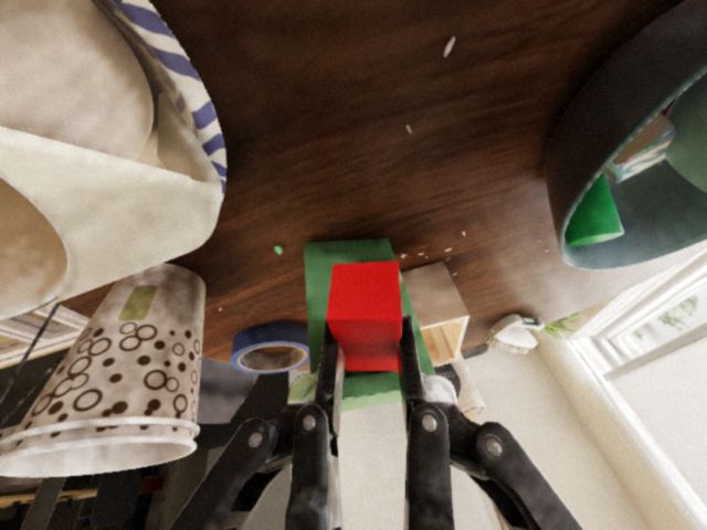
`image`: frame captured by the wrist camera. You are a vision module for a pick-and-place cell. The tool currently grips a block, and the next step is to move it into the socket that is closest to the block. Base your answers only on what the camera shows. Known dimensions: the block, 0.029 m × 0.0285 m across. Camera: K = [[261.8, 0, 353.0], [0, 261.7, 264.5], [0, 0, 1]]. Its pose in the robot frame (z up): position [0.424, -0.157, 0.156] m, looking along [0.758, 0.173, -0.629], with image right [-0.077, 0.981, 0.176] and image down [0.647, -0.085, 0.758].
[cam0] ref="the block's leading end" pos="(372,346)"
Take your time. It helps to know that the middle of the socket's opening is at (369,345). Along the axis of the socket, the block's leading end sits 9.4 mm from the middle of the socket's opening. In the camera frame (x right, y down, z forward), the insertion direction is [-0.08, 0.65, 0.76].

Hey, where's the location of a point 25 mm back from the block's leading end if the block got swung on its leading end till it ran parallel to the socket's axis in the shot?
(379,325)

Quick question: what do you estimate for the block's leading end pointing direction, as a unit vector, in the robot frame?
[0.98, 0.19, 0.02]

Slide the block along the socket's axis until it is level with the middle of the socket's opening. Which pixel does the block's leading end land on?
(370,352)

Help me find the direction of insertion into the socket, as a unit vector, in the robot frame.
[1.00, 0.00, 0.00]

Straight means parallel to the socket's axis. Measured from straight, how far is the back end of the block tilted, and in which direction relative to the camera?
4°, toward the camera

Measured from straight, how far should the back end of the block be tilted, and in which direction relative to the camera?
4°, away from the camera

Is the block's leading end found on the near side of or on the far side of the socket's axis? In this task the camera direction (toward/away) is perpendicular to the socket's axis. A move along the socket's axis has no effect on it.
near side

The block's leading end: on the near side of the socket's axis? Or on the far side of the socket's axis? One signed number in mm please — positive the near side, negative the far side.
+4

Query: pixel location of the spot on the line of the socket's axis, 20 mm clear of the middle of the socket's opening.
(373,330)

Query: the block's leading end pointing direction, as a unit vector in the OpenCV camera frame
[0.11, 0.64, 0.76]

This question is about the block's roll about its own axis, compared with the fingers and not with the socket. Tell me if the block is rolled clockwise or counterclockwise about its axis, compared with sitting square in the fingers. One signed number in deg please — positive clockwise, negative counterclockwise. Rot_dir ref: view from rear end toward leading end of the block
+1

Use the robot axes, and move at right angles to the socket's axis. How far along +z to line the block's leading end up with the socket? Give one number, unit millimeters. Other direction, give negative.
-4

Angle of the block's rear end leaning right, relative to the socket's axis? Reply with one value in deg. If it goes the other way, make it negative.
-10

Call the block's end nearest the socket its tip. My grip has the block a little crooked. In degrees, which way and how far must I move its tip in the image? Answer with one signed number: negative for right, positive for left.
10°

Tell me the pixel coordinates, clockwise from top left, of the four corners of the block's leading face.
(349,324), (396,323), (399,371), (346,371)

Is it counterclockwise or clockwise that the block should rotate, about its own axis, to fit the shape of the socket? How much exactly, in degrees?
12 deg counterclockwise

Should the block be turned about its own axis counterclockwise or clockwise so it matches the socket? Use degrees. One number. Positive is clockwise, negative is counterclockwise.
-12

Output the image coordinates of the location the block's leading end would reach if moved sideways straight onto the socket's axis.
(371,339)

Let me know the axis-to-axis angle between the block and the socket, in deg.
11
